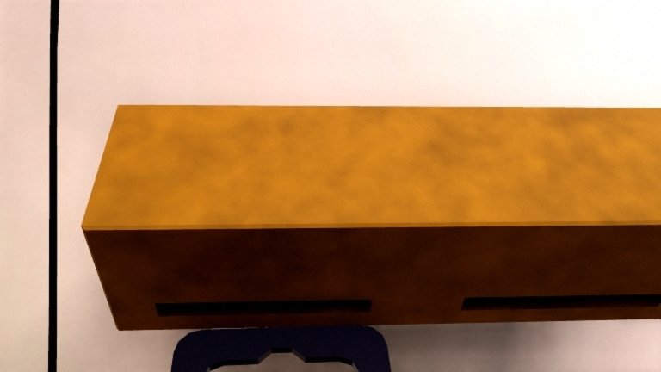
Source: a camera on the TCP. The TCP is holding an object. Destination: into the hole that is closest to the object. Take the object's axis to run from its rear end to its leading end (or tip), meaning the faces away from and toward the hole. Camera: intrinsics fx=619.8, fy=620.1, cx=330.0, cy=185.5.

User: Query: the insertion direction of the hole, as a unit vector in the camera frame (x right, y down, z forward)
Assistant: [-0.06, -0.70, 0.71]
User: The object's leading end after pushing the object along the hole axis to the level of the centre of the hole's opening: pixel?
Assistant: [281, 306]
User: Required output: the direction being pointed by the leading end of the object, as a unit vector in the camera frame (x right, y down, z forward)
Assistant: [-0.06, -0.69, 0.72]
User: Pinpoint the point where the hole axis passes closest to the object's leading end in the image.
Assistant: [264, 331]
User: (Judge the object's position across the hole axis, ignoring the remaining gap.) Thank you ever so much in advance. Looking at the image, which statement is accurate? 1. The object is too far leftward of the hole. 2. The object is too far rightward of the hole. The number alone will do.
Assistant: 2
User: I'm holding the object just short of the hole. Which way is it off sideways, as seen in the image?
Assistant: Right.
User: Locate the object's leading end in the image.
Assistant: [281, 329]
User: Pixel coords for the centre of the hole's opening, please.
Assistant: [265, 307]
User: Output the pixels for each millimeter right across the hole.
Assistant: 4.9
